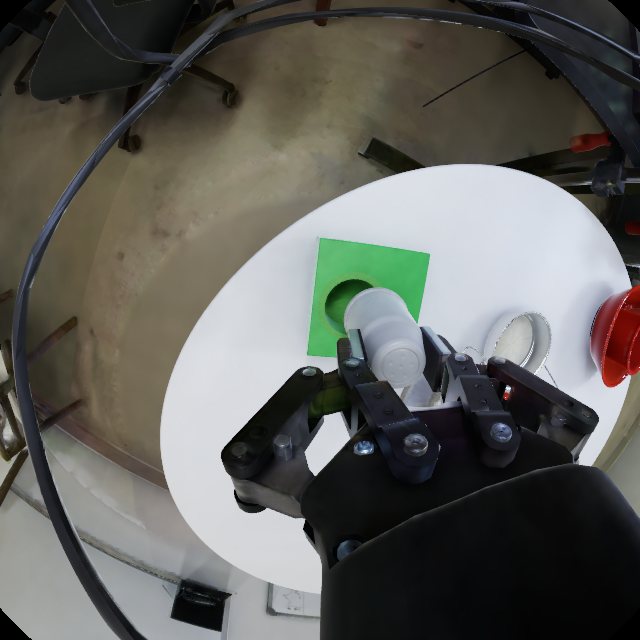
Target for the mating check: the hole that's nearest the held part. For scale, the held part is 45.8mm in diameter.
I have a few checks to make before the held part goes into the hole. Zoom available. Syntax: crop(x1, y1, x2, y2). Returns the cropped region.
crop(290, 250, 440, 400)
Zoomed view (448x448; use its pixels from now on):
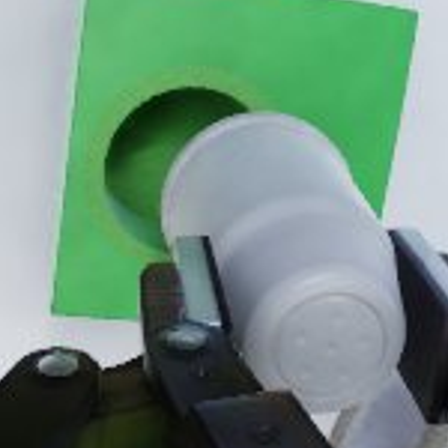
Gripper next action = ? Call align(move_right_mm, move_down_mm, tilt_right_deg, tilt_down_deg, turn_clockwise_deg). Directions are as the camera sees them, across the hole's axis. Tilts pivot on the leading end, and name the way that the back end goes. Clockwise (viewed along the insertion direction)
align(-9.9, 1.0, 5, -2, 0)
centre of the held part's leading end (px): (257, 205)
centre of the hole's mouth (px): (190, 172)
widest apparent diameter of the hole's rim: 173 px
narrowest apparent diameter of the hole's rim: 164 px
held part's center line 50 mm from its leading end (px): (301, 293)
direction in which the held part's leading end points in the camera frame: [0.01, -0.33, 0.95]
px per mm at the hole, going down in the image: 3.6
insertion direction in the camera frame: [-0.07, -0.30, 0.95]
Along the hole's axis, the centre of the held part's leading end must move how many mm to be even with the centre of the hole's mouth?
Can't tell exactly at this size: about 22 to 47 mm. A closer look would settle it.
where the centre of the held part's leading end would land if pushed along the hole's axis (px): (226, 168)
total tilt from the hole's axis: 5 degrees
